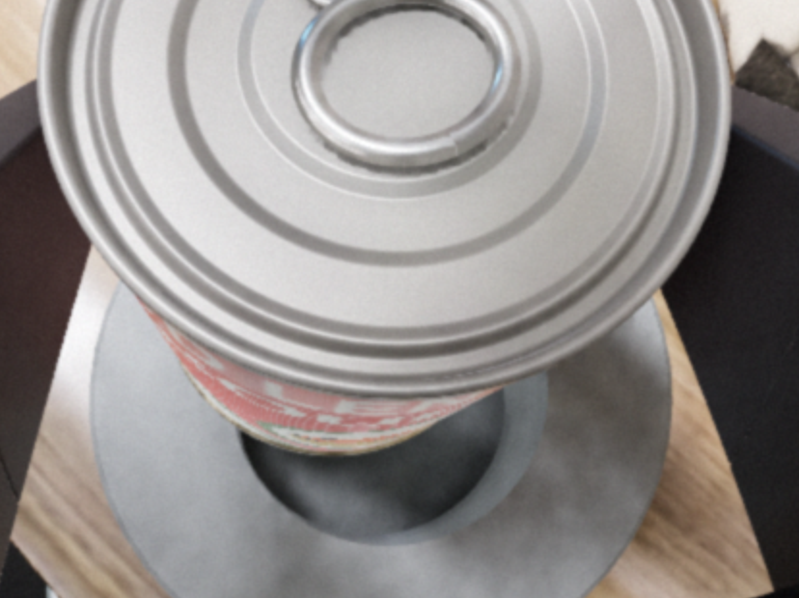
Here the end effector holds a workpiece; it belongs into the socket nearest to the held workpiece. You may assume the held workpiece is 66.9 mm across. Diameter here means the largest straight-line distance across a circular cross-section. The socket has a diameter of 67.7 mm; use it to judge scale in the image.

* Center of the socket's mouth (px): (393, 391)
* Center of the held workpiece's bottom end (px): (333, 291)
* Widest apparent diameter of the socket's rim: 316 px
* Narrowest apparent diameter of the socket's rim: 301 px
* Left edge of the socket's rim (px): (231, 393)
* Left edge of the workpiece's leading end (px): (164, 289)
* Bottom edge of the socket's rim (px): (398, 545)
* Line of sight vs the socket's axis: 9.7°
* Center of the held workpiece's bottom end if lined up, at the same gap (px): (404, 383)
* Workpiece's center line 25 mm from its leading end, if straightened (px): (343, 260)
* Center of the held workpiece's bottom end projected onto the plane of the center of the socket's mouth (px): (328, 306)
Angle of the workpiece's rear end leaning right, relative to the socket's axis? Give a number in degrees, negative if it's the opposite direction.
-0.4
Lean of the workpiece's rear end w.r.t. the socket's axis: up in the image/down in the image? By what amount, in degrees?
1.1° up
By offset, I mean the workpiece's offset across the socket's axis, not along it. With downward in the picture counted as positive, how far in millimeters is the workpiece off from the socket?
-19.4 mm
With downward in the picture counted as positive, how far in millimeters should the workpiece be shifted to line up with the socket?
+19.4 mm
